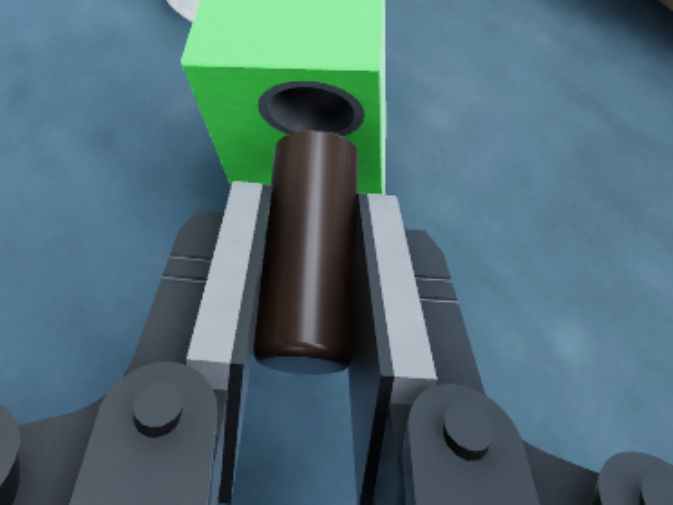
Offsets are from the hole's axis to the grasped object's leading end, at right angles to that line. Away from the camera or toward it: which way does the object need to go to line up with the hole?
toward

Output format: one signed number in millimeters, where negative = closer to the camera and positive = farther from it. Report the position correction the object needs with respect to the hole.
-2

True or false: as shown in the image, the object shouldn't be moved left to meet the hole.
False

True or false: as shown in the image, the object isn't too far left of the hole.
True

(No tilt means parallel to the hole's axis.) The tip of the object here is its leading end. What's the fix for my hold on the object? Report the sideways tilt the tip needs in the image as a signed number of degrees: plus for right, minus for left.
2°

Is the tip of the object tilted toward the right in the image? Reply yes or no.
no
